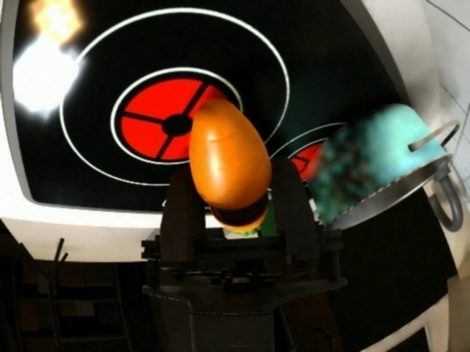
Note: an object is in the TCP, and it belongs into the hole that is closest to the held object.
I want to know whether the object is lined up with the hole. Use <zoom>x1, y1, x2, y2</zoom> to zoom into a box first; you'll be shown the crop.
<zoom>150, 80, 360, 290</zoom>
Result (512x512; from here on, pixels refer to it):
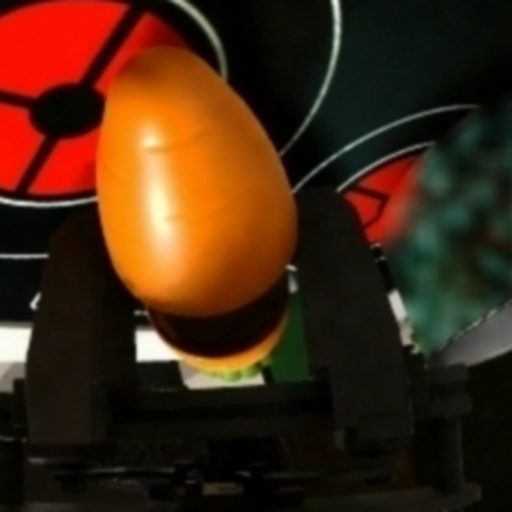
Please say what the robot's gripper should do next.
Swing the object's tail end 3° nearer to the camera, pivoting on its leading end. Move the object 1.6 mm to the left and 2.3 mm further from the camera. Then push it straight in.
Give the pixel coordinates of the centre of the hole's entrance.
(215,288)
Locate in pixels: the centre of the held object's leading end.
(218,279)
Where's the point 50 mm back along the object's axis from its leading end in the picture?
(177,139)
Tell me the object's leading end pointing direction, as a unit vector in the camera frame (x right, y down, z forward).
[0.15, 0.51, 0.85]
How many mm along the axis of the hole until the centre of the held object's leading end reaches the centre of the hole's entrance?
9.9 mm
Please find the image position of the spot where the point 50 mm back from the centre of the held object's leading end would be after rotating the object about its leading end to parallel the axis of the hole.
(172,154)
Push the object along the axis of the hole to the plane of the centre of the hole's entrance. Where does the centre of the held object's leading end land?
(224,294)
